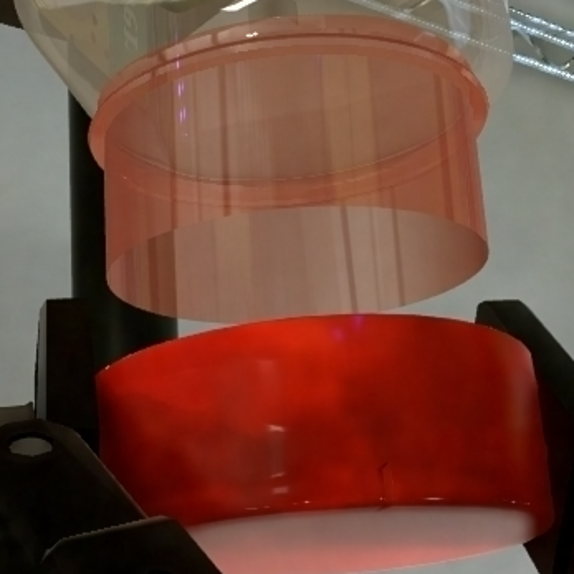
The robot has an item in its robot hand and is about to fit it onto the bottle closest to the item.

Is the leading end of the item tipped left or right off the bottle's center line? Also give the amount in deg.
left, 2 degrees
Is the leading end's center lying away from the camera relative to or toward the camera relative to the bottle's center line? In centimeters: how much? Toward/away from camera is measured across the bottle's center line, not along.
0.0 cm
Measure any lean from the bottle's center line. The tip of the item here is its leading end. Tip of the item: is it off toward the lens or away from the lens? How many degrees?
Away from the lens, 3°
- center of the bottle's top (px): [285, 141]
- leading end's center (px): [302, 387]
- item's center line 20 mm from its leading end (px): [318, 548]
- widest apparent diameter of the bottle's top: 400 px
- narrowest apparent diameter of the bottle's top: 163 px
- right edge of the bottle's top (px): [489, 123]
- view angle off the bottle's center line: 66 degrees
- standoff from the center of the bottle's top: 3.3 cm
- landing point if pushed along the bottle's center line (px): [285, 141]
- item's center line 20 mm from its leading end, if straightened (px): [313, 550]
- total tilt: 4 degrees
